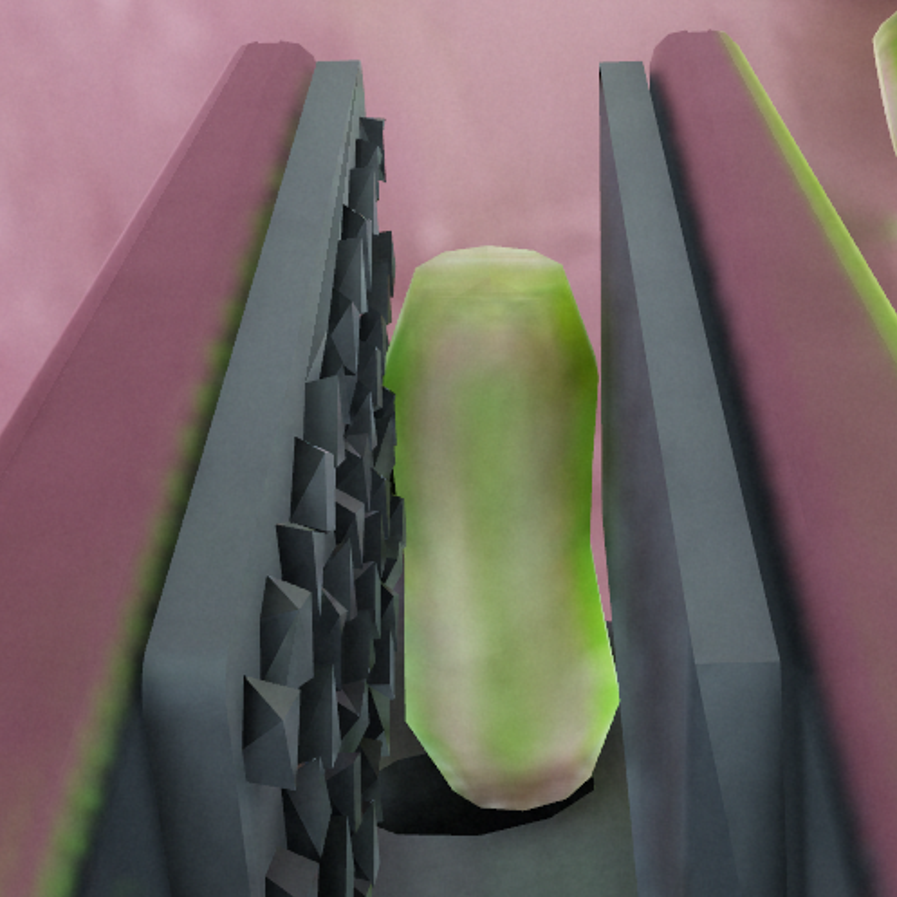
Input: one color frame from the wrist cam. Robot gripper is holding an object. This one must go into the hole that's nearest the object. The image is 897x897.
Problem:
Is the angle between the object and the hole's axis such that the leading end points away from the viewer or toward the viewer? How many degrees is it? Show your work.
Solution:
If it were straight, the object would be seen about 51° from end-on
It's seen about 46° from end-on
Its tail end leans 51 - 46 = 5° toward the viewer, so its leading end points away from the viewer
Final answer: away, 5 degrees
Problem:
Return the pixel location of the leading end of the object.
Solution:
(521, 772)
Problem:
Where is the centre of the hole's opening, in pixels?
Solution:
(472, 788)
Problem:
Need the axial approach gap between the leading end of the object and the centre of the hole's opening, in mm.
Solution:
1.1 mm
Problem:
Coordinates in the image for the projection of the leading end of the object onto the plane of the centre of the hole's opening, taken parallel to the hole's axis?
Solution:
(523, 787)
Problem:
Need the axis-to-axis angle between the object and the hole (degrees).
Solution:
5 degrees
